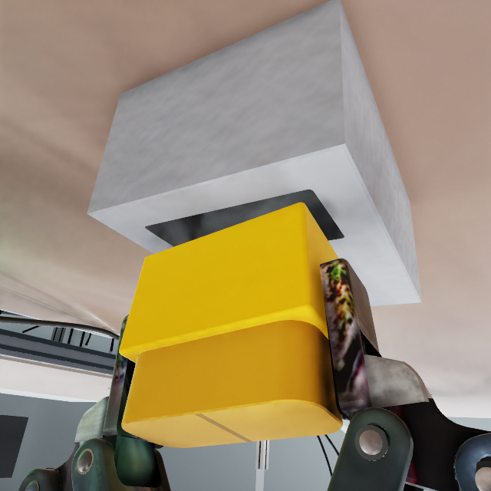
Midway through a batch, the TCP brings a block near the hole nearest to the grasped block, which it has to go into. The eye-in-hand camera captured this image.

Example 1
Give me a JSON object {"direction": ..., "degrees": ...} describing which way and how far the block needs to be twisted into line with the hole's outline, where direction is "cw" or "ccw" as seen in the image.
{"direction": "cw", "degrees": 2}
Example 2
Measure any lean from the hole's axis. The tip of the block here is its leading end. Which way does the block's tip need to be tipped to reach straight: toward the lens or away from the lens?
Toward the lens, by 14°.
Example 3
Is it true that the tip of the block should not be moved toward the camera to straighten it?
No
